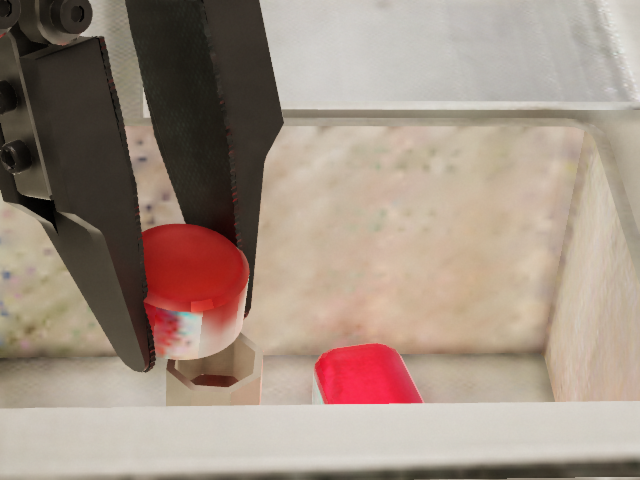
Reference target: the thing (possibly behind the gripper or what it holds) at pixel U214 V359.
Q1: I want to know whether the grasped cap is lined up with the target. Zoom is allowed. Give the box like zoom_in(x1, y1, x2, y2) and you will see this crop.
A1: zoom_in(50, 200, 330, 480)
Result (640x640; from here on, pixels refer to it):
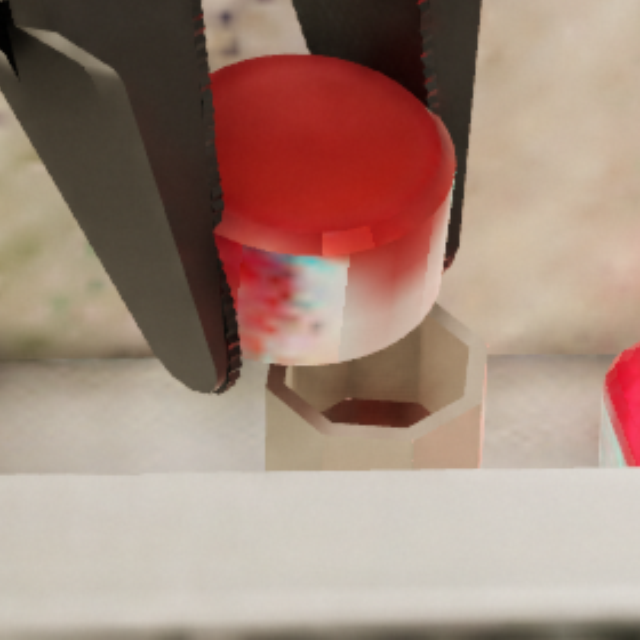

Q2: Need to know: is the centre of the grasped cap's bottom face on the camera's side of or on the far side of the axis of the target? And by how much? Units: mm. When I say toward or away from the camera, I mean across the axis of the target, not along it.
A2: 1.6 mm to the far side

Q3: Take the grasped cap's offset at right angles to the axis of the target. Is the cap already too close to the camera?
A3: No

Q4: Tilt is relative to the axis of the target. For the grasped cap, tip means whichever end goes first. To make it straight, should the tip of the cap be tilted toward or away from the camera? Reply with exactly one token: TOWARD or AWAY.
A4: TOWARD

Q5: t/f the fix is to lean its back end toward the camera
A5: false

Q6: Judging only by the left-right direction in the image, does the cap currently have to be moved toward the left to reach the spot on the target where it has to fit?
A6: No

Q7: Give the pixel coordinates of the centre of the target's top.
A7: (376, 364)

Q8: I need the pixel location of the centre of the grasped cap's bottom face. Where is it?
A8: (291, 268)

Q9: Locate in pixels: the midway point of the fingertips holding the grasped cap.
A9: (317, 337)

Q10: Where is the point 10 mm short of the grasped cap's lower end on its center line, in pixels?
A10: (300, 169)

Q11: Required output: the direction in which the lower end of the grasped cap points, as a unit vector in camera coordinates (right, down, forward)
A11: [-0.11, 0.76, 0.63]

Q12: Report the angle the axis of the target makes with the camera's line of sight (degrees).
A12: 48

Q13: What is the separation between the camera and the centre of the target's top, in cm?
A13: 35.4 cm

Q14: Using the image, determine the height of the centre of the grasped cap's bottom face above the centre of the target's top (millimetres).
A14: 8.4

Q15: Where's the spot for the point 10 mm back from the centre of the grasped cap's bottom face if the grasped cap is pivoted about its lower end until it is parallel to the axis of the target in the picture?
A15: (292, 166)

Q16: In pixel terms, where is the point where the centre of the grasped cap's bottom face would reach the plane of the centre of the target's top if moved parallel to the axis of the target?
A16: (291, 350)
